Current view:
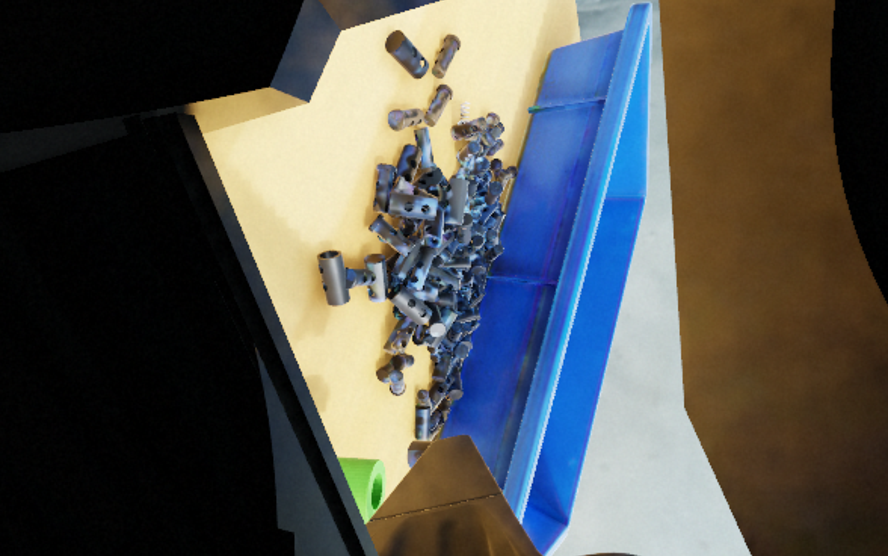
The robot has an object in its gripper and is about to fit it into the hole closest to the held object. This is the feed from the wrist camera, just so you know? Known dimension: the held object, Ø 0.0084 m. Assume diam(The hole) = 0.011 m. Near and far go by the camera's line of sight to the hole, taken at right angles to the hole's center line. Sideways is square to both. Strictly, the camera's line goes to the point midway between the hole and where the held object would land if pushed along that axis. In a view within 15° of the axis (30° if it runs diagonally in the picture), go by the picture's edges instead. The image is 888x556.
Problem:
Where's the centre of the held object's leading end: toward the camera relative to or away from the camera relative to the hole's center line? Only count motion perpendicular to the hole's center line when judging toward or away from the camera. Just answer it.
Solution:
Toward

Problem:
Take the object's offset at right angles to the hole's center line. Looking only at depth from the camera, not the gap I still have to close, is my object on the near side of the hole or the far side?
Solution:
It's on the near side.

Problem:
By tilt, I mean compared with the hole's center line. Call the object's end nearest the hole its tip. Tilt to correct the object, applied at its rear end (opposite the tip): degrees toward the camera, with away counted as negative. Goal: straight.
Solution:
-14°

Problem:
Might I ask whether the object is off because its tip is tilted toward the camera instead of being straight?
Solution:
No

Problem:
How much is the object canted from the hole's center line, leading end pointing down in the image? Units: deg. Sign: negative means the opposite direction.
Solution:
-1

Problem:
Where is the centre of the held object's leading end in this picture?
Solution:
[413, 454]

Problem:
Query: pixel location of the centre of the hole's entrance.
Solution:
[377, 491]

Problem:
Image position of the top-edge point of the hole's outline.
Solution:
[379, 472]

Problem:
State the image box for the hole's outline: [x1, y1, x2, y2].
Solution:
[371, 472, 382, 510]

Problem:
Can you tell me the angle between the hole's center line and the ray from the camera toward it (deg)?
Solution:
72

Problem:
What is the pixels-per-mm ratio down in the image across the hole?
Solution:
3.4

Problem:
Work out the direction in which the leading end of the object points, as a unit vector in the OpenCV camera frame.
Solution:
[-0.90, 0.10, 0.42]

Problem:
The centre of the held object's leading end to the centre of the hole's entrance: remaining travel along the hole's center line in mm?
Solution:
14.2 mm

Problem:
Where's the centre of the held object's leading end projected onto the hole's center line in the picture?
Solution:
[419, 494]

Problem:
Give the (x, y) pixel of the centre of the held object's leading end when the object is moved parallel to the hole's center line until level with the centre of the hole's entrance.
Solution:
[368, 452]
